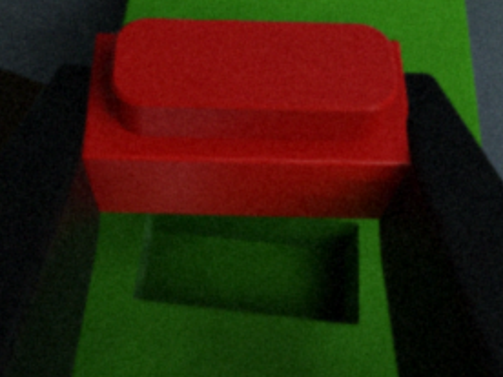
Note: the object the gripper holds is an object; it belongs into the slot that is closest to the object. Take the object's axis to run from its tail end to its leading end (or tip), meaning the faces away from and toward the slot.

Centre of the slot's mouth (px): (249, 259)
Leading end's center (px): (238, 157)
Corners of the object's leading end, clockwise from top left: (107, 100), (369, 106), (381, 221), (95, 213)
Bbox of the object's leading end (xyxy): [95, 100, 381, 221]
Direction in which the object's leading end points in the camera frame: [0.00, 0.51, 0.86]
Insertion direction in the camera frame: [-0.01, 0.56, 0.83]
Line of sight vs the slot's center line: 20°
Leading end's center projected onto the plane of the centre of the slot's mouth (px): (226, 255)
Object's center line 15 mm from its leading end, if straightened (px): (245, 90)
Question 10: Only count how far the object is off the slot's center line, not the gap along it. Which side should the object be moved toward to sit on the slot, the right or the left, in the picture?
right
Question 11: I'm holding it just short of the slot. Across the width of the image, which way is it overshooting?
To the left.
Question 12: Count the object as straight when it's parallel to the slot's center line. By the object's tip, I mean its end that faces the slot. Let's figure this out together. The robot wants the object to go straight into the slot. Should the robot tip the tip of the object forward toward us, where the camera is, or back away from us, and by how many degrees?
Forward toward us, 3 degrees.
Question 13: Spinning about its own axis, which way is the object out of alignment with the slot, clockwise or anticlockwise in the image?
It's out anticlockwise.
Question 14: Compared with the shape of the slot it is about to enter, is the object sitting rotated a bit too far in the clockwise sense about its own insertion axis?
No
